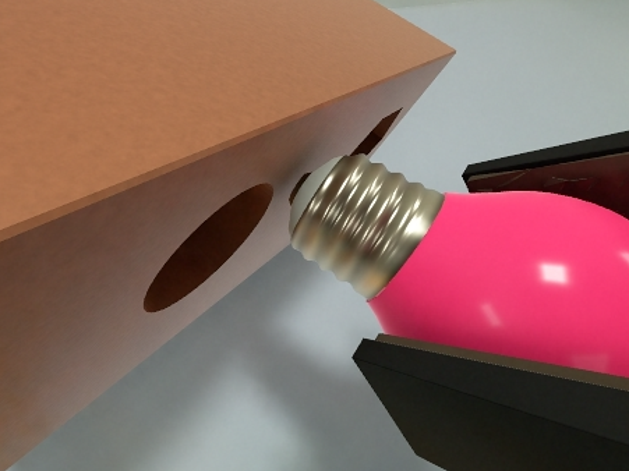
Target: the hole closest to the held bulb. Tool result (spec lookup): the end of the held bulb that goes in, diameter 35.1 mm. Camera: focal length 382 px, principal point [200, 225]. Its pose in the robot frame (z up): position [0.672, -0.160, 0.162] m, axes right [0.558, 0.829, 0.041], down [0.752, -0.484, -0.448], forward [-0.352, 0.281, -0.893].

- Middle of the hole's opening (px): [212, 250]
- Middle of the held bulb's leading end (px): [295, 185]
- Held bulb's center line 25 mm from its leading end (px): [403, 248]
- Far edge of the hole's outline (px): [231, 255]
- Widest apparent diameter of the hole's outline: 178 px
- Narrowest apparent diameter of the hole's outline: 44 px
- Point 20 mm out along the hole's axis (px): [282, 321]
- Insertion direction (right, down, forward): [-0.68, -0.67, 0.31]
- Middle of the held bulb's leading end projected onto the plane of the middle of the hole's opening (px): [288, 180]
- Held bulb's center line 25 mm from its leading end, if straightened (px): [389, 265]
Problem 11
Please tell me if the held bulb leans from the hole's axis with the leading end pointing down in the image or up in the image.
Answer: Down
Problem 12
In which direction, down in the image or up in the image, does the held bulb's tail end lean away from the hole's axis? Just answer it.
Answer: Up
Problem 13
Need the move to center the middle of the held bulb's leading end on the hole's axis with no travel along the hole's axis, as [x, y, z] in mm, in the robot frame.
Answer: [3.4, -22.7, -4.2]
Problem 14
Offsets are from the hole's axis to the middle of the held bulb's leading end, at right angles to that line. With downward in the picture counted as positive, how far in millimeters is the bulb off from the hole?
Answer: -22.4 mm
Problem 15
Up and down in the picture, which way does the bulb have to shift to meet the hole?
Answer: Down
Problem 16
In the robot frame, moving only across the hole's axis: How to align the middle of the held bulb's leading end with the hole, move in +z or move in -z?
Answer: -z
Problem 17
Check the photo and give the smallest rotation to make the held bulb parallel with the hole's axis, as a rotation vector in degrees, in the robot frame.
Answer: [-1, 4, -9]
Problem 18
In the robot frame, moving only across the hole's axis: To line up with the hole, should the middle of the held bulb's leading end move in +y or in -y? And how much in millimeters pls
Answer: 22.7 mm -y
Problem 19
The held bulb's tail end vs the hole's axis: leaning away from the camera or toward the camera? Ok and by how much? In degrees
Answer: 0 degrees
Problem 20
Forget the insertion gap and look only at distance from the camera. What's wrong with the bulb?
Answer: Too far from the camera.
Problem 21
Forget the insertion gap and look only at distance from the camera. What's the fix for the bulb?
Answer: Move it toward the camera.
